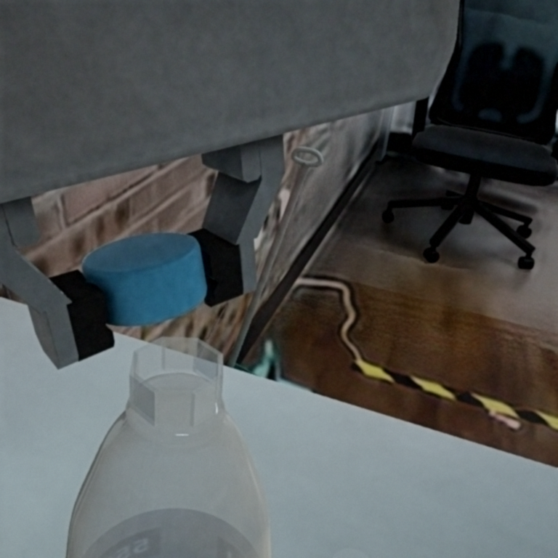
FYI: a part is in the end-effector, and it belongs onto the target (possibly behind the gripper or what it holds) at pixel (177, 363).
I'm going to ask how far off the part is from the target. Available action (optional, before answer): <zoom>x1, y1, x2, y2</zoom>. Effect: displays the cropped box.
<zoom>80, 240, 300, 460</zoom>
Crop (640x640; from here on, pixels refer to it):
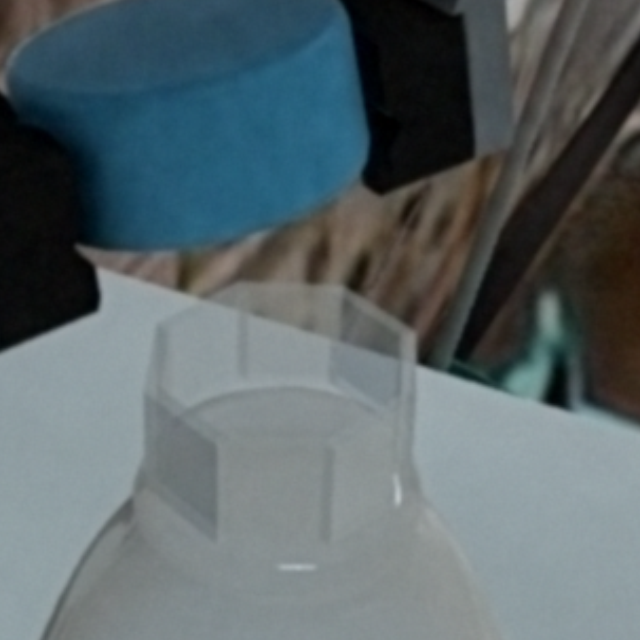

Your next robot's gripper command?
Tilt the part's top 12° right and 9° towards the camera, pivoting on its bottom. Move the part 7.2 mm right and 13.8 mm towards the camera. Then push it straight on.
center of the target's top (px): (283, 360)
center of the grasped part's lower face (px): (207, 180)
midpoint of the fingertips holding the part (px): (218, 241)
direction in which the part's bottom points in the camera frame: [0.11, 0.92, 0.39]

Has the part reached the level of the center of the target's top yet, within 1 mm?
no
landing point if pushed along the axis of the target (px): (206, 270)
